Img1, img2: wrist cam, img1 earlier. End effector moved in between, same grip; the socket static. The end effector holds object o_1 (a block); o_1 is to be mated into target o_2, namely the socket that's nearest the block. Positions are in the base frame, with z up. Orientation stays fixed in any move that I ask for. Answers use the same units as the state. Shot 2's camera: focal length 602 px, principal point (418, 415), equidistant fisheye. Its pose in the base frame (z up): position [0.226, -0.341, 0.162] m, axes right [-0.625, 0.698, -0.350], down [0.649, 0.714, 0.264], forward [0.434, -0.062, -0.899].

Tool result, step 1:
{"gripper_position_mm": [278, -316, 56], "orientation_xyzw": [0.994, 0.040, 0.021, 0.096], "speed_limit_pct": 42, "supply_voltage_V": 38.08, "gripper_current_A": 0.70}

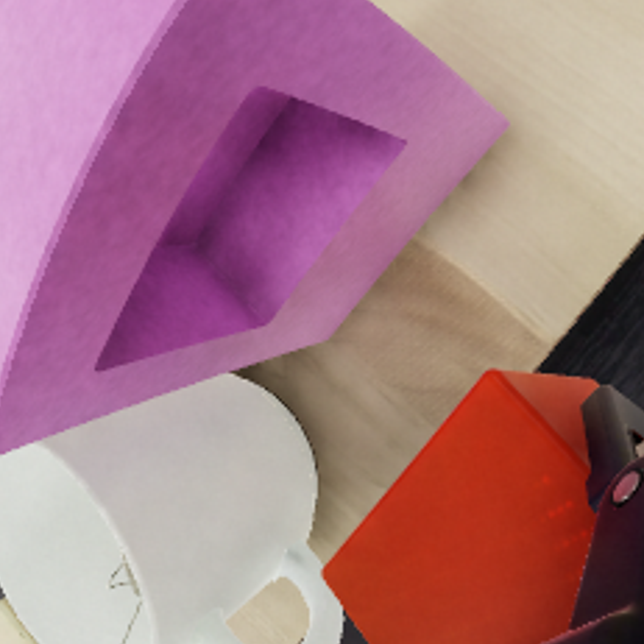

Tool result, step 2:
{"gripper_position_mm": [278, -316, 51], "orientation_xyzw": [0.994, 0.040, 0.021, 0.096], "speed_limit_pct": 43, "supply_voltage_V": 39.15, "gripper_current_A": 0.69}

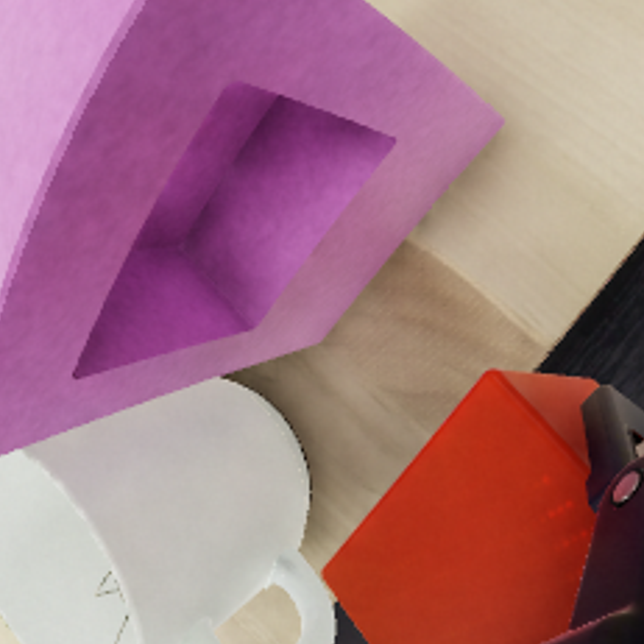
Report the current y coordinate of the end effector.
-316
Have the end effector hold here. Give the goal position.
[278, -316, 51]
